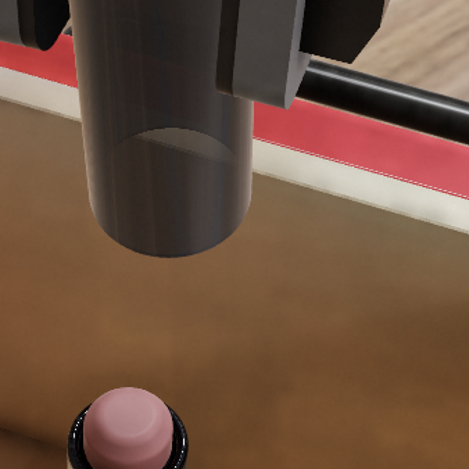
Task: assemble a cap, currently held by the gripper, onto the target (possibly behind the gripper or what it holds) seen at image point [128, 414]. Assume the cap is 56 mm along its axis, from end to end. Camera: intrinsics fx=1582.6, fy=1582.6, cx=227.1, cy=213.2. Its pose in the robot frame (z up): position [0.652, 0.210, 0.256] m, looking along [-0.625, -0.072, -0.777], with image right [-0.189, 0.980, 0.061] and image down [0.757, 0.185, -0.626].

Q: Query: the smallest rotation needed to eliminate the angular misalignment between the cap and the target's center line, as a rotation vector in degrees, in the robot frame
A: [-2, -5, 0]

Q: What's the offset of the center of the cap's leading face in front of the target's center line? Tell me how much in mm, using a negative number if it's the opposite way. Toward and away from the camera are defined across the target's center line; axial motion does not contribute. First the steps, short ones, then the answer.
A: Lower end at (170, 190), target at (128, 414)
Gap along the axis ≈ 34.8 mm
Pushed straight on, it lands at (161, 359)
Its miss has a component of 56.2 px away from the viewer
Scale that way ≈ 6.53 px/mm
Offset = 56.2 / 6.53 = 8.6 mm
=> -8.6

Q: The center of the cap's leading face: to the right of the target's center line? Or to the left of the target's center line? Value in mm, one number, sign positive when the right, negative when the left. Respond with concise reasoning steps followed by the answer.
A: Lower end at (170, 190), target at (128, 414)
Gap along the axis ≈ 34.8 mm
Pushed straight on, it lands at (161, 359)
Its miss has a component of 30.9 px to the right
Scale that way ≈ 7.71 px/mm
Offset = 30.9 / 7.71 = 4.0 mm
=> 4.0

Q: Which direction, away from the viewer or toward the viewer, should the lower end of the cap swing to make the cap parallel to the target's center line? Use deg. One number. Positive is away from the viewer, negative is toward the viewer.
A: -4

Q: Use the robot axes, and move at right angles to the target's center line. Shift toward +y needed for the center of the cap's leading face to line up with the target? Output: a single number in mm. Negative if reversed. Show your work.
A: Move to the right ≈ -4.0 mm, along [-0.19, 0.98, 0.00]
Move away from the viewer ≈ -8.6 mm, along [-0.98, -0.19, 0.00]
y: -4.0 × 0.98 + -8.6 × -0.19 = -2.3 mm
=> -2.3

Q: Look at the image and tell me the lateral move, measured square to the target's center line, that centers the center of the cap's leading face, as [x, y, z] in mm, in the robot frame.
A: [9.2, -2.3, 0.0]

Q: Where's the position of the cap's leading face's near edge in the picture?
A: (168, 258)

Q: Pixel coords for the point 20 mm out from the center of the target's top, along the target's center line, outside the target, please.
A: (130, 324)

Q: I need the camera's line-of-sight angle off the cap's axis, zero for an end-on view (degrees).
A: 36

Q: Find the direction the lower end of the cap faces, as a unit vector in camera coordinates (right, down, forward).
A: [-0.01, 0.57, 0.82]

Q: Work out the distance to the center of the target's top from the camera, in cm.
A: 20.5 cm

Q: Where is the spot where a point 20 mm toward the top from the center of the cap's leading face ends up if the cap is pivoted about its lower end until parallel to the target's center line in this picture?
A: (176, 68)
